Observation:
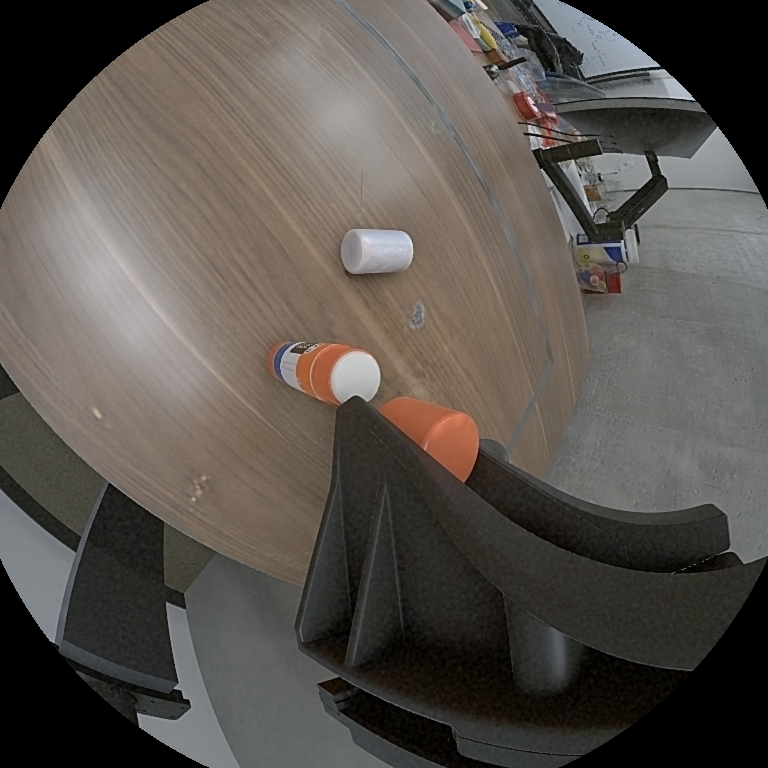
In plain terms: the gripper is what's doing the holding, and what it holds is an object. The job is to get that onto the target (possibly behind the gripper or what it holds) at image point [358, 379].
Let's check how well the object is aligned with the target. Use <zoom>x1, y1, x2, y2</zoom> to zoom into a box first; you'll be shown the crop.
<zoom>270, 320, 470, 520</zoom>
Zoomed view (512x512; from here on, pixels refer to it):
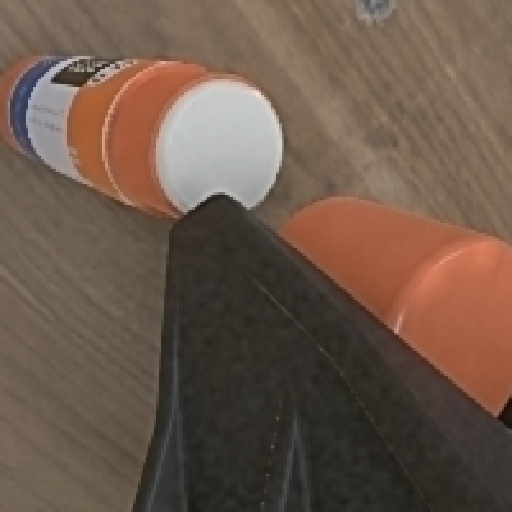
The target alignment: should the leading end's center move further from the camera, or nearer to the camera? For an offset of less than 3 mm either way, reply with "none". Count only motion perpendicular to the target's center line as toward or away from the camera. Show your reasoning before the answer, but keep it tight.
Leading end at [329, 297], target at [227, 153]
Gap along the axis ≈ 26.1 mm
Pushed straight on, it lands at [226, 250]
Its miss has a component of 30.9 px further from the camera
Scale that way ≈ 5.26 px/mm
Offset = 30.9 / 5.26 = 5.9 mm
Answer: Nearer
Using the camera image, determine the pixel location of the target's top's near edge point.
[167, 129]
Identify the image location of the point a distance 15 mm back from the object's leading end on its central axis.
[409, 332]
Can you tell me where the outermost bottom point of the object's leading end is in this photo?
[295, 391]
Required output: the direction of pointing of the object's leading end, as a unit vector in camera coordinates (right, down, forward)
[-0.59, -0.15, 0.79]
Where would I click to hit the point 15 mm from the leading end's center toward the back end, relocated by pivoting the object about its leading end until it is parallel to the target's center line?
[410, 331]
